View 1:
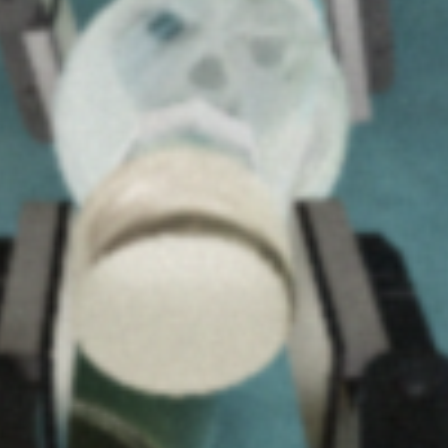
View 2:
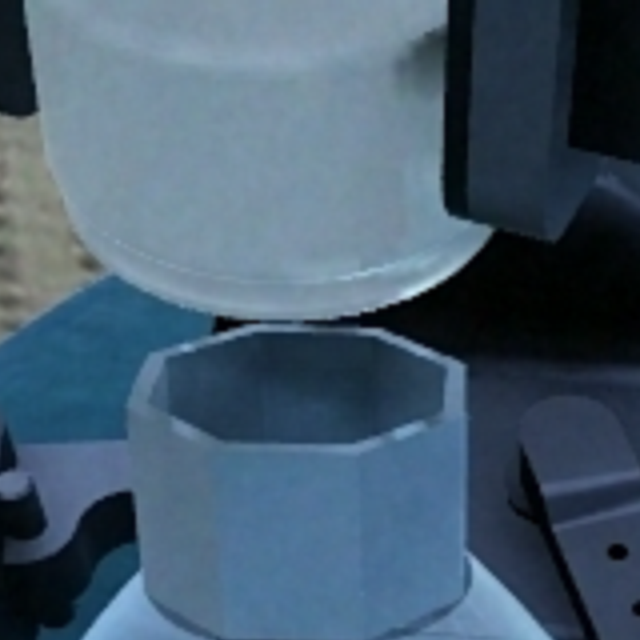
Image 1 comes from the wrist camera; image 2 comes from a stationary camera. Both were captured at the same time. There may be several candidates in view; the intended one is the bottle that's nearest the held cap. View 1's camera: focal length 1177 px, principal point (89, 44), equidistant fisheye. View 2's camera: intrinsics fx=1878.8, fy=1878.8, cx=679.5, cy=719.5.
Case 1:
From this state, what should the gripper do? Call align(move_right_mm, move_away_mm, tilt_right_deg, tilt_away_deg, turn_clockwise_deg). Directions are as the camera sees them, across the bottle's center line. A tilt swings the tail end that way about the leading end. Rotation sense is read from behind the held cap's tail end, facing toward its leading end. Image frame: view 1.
align(0.0, -0.2, -9, -16, 0)
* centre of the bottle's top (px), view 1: (185, 200)
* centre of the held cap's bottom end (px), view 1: (178, 233)
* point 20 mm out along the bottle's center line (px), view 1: (176, 244)
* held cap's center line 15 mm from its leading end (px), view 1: (182, 301)
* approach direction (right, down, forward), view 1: [0.14, -0.19, 0.97]
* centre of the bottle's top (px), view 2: (301, 383)
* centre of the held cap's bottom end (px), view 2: (288, 185)
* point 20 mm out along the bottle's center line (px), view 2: (286, 108)
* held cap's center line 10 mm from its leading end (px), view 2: (277, 55)
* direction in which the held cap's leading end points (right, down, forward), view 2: [-0.09, 0.63, 0.77]
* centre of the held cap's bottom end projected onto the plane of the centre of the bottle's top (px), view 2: (299, 384)
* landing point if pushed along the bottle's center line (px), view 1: (185, 201)
